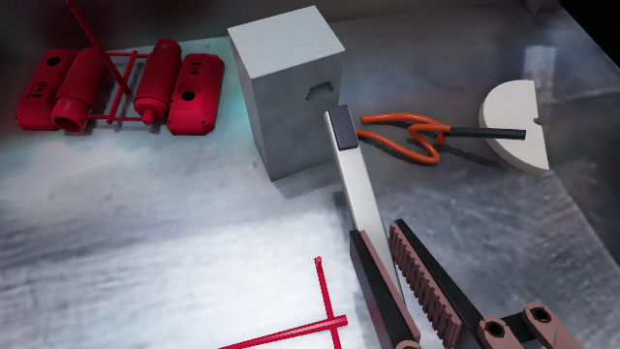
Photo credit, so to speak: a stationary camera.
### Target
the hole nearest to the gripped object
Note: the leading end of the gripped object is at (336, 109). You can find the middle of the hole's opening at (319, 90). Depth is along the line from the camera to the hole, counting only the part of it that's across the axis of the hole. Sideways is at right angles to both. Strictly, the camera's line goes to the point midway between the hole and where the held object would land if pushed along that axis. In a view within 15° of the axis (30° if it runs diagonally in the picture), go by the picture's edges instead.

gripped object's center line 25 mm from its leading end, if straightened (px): (354, 140)
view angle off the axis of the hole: 52.4°
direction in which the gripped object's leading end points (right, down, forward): [-0.22, -0.92, 0.32]
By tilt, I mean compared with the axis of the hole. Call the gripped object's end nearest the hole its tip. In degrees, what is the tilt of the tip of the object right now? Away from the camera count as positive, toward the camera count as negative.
-4.9°
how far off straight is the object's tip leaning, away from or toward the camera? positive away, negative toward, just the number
-4.9°
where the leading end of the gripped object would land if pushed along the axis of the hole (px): (326, 93)
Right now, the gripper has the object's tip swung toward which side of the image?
Right
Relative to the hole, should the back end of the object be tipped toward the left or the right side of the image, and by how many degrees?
Toward the right side, 13.4 degrees
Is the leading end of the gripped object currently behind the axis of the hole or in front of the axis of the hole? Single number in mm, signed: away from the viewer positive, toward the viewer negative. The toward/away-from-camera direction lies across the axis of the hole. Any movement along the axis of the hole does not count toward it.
5.4
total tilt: 14.2°
